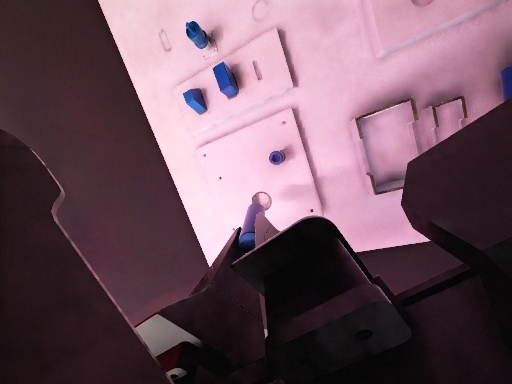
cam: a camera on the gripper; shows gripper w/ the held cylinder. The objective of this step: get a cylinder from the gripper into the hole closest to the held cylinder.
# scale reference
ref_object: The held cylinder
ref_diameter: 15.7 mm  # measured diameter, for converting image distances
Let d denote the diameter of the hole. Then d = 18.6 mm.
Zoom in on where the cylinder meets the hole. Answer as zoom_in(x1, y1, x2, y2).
zoom_in(210, 160, 310, 260)
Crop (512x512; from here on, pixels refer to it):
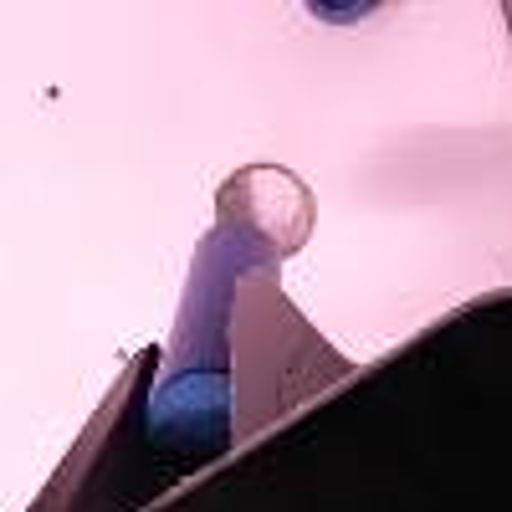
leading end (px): (236, 262)
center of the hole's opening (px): (265, 212)
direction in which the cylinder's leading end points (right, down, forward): [0.06, -0.28, 0.96]

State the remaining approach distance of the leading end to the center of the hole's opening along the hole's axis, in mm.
Unclear from this far: roughly 33 to 53 mm. A closer look would settle it.
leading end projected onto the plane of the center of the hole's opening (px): (282, 204)

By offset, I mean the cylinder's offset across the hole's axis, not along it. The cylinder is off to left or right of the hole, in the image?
Right

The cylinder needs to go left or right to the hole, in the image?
Left

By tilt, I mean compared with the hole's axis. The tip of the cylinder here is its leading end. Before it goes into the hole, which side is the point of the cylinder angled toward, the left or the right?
It's angled toward the left.

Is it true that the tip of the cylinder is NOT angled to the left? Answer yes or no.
no

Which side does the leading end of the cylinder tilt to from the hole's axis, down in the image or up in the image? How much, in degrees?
up, 3°

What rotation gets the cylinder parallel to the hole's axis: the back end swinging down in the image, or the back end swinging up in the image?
up

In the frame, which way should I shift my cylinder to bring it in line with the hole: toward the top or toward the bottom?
bottom
